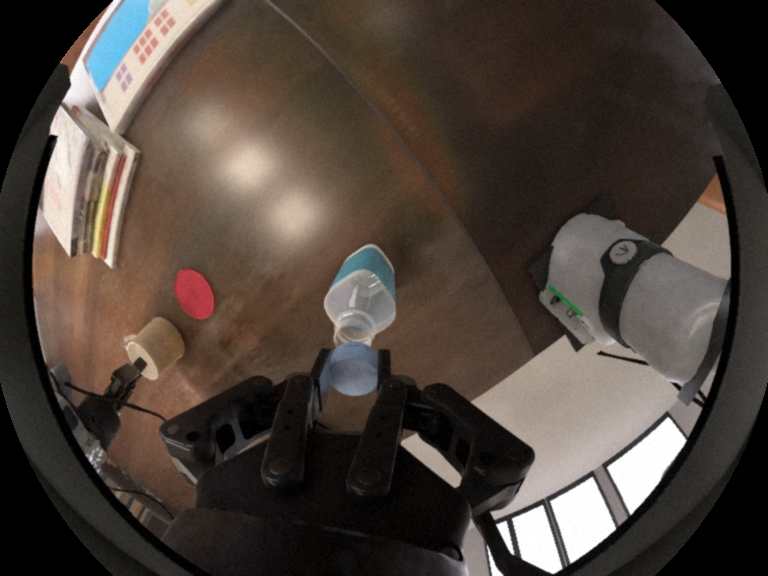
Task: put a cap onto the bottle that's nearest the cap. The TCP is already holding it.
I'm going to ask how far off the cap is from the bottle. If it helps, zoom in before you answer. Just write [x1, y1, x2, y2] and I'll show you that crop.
[310, 310, 410, 410]
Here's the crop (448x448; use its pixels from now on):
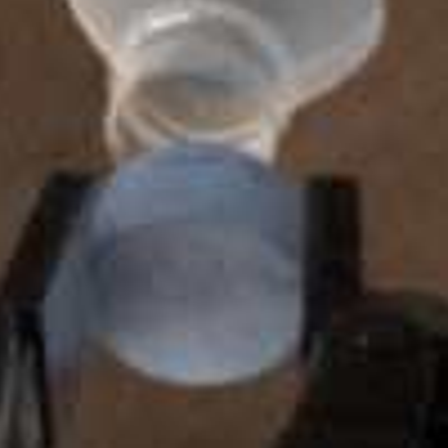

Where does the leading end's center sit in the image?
(202,233)

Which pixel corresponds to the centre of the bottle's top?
(190,139)

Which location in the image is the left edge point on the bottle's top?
(105,120)

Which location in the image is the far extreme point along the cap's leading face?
(185,315)

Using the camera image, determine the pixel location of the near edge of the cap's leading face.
(221,142)

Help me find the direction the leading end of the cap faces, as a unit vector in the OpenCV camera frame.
[-0.01, -0.35, 0.93]

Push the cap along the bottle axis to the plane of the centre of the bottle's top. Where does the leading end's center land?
(220,138)

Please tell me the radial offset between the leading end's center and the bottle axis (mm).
4.8 mm
